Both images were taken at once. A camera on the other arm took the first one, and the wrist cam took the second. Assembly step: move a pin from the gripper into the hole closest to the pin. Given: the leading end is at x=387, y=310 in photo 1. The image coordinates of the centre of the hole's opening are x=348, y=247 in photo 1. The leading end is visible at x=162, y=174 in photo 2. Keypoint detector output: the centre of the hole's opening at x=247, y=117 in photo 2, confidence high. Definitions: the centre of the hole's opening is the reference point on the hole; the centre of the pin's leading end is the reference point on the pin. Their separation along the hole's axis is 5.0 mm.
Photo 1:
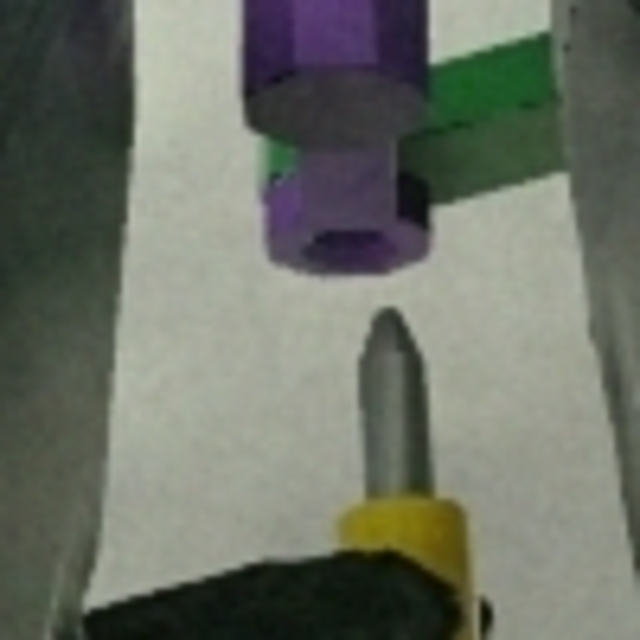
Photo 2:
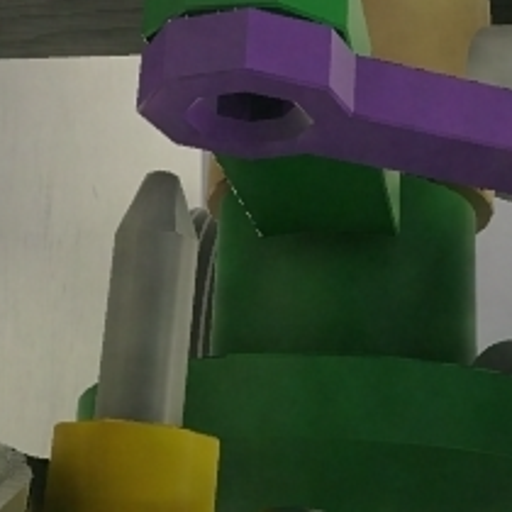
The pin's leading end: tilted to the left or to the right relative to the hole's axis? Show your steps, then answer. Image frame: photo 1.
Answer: Leading end at x=387, y=310
20 mm back along its center line: x=401, y=494
If it were straight, that would be at x=395, y=494
The difference has a component of 5.5 px to the right
At about 9.63 px/mm, that's 5.5 / 9.63 = 0.6 mm
Its tail end leans asin(0.6 / 20) = 2° that way, so its leading end points to the left
So: left
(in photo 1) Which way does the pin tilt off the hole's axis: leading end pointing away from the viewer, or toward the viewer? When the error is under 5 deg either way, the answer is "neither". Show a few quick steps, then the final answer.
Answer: If it were straight, the pin would be seen about 70° from end-on
It's seen about 70° from end-on
Its tail end leans 70 - 70 = 0°
So: neither
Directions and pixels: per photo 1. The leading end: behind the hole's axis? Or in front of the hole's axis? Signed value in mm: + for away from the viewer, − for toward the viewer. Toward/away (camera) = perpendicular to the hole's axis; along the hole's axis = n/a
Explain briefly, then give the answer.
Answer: Photo 1: leading end at x=387, y=310, hole at x=348, y=247
Photo 2: leading end at x=162, y=174, hole at x=247, y=117
Let g be the gap along the axis, d the offset away from photo 1's camera, and s the offset to the right in photo 1
s ≈ 3.9 mm
In photo 1 it looks 6.9 mm out along the axis: 0.93 g + 0.37 d = 6.9
In photo 2 it looks -7.0 mm across the axis (right is positive): -0.94 d - 0.33 s = -7.0
Solving: g = 5.0 mm, d = 6.1 mm
So: 6.1
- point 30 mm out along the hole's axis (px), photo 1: x=358, y=529
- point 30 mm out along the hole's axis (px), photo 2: x=224, y=474
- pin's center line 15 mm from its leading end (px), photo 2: x=145, y=348
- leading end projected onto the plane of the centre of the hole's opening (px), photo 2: x=167, y=120
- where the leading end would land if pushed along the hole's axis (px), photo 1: x=385, y=266
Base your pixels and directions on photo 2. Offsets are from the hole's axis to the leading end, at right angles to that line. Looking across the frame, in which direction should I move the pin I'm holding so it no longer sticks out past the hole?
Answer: To the right.
